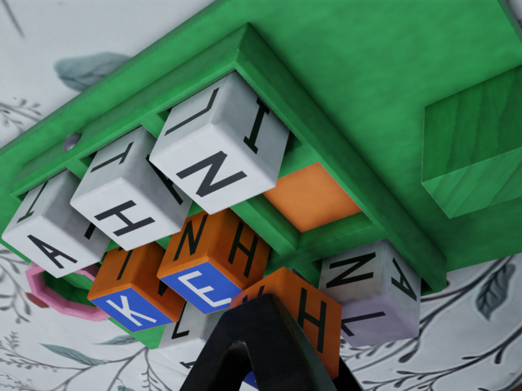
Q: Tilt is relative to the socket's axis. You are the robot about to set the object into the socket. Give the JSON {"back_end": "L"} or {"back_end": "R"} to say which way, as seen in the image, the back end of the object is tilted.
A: {"back_end": "R"}
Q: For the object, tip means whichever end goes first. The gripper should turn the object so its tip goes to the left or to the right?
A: So the tip goes to the right.
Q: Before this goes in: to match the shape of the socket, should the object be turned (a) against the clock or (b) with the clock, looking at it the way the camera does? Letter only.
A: b
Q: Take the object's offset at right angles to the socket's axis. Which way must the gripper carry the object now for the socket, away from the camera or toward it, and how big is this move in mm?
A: Toward the camera, 14 mm.
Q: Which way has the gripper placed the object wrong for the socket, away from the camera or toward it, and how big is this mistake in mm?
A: Away from the camera, 14 mm.
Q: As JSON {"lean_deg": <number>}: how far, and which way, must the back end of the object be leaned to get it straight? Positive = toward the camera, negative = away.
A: {"lean_deg": -3.6}
